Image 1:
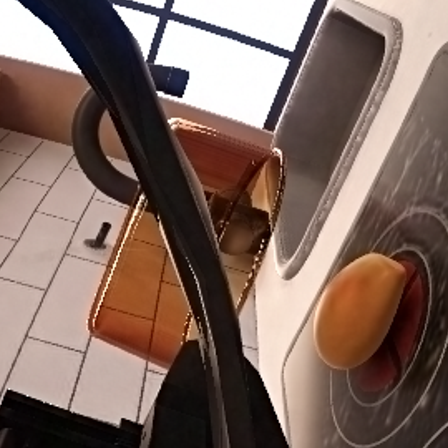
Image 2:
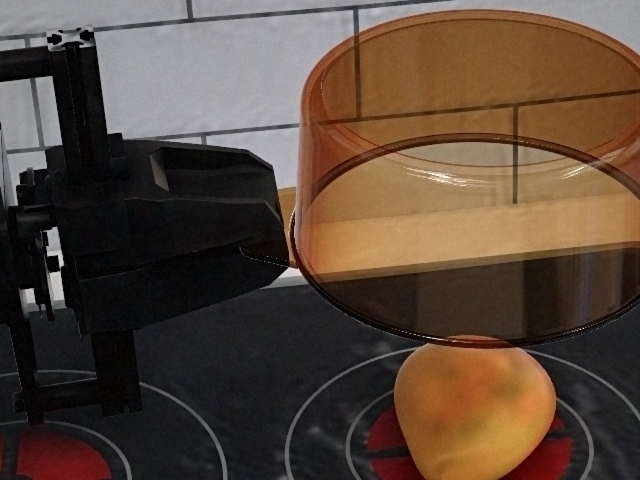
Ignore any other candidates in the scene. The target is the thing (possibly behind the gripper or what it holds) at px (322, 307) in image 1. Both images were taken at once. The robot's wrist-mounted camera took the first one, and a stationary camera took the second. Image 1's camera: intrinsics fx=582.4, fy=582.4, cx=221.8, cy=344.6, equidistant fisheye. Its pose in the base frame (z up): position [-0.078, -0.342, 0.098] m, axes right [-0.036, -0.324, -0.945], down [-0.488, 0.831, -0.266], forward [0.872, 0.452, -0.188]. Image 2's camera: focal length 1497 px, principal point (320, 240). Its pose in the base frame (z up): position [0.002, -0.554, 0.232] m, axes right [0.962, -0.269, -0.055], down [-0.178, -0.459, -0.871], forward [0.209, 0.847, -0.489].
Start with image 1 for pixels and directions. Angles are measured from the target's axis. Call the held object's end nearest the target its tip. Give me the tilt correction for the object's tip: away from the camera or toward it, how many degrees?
Toward the camera, 2°

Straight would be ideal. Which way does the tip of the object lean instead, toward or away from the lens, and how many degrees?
Away from the lens, 2°

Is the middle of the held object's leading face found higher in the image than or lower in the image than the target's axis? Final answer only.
Higher

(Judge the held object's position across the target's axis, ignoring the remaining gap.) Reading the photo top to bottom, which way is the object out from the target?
Toward the top

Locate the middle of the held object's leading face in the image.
(230, 264)

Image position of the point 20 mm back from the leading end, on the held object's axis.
(175, 242)

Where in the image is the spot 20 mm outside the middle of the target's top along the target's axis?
(270, 291)

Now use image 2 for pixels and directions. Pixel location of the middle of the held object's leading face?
(478, 233)

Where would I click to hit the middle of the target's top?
(464, 357)

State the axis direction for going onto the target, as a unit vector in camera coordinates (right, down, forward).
[0.05, 0.87, 0.49]

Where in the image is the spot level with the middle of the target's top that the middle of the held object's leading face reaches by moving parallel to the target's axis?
(478, 365)

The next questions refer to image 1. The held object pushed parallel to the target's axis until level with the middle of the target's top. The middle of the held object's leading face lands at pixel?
(326, 294)
